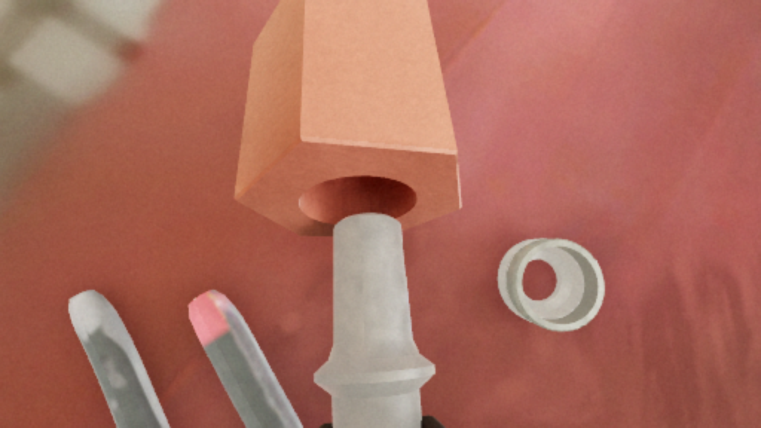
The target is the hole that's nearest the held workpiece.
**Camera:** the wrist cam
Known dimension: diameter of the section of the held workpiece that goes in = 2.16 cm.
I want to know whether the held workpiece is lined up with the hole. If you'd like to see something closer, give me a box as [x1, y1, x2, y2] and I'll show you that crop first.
[90, 58, 460, 428]
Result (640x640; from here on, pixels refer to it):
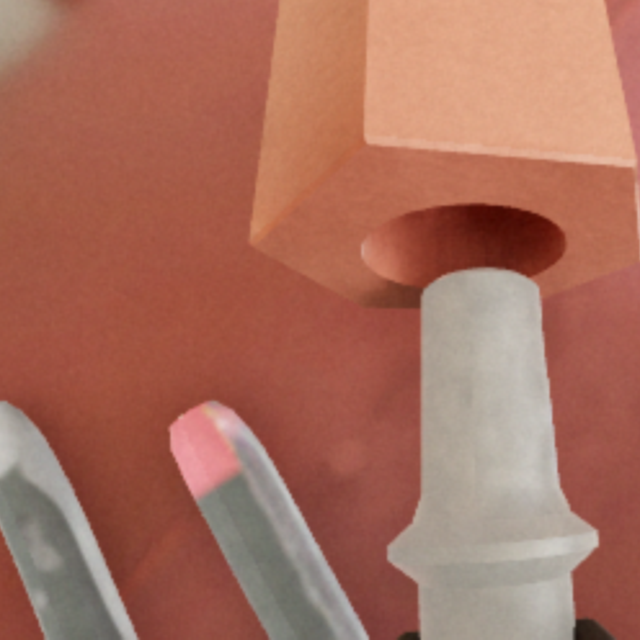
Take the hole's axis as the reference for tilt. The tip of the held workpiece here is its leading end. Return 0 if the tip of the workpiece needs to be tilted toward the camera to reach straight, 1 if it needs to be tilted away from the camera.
0
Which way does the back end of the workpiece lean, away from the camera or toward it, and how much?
Toward the camera, 1.6 degrees.
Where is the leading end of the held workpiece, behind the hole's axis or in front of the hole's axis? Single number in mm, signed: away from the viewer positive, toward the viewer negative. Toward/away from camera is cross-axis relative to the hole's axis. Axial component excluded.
10.5
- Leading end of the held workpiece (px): [480, 289]
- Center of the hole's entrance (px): [465, 254]
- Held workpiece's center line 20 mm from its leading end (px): [488, 437]
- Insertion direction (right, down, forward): [-0.07, -0.92, 0.38]
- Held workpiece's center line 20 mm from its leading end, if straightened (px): [489, 437]
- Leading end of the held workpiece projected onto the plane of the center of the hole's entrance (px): [480, 284]
